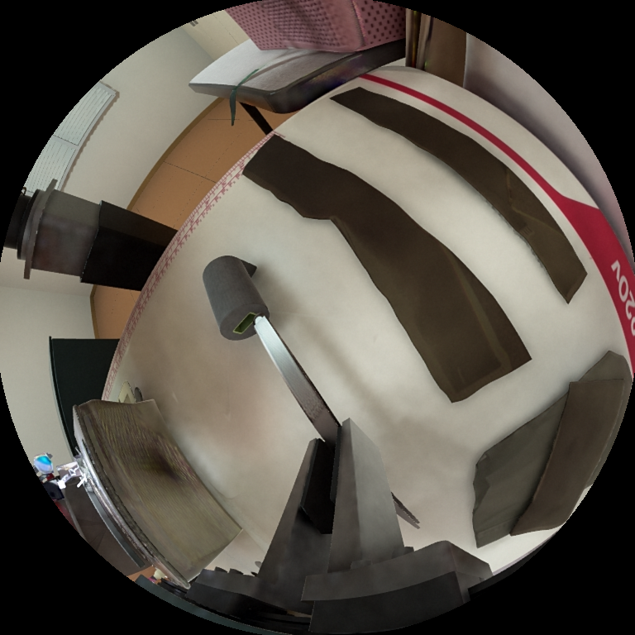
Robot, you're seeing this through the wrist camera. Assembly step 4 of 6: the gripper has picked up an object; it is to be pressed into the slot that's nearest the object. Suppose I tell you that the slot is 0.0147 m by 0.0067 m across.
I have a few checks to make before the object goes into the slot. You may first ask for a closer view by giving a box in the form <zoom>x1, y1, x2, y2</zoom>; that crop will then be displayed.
<zoom>190, 270, 300, 380</zoom>
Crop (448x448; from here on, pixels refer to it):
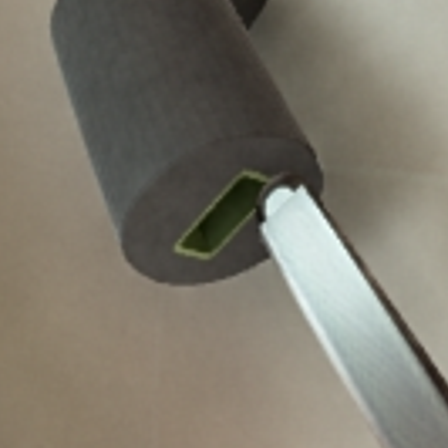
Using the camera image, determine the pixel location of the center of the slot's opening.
(225, 216)
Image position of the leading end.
(268, 181)
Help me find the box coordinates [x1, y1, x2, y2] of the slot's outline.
[176, 174, 276, 255]
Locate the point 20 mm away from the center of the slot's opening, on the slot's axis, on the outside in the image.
(283, 333)
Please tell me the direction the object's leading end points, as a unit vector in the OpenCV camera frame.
[-0.57, -0.76, 0.32]
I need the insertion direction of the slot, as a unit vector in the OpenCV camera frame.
[-0.52, -0.72, 0.46]
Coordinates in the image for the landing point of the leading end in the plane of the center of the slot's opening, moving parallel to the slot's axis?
(264, 174)
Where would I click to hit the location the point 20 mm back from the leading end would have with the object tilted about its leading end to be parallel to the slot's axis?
(332, 299)
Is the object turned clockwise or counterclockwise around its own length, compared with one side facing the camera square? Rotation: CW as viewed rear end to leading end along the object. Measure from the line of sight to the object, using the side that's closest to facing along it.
Counterclockwise
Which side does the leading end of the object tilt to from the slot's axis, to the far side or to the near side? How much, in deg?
8° to the near side
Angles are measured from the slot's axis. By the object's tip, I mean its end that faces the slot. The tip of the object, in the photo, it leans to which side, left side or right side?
left
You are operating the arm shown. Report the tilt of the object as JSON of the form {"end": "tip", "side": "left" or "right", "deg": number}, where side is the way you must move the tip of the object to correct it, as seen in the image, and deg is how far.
{"end": "tip", "side": "right", "deg": 4}
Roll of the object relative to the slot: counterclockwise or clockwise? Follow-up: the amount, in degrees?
2° clockwise
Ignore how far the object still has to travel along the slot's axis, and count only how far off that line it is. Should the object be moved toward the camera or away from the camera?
away from the camera
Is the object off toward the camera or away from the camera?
toward the camera
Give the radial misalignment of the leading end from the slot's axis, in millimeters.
8.5
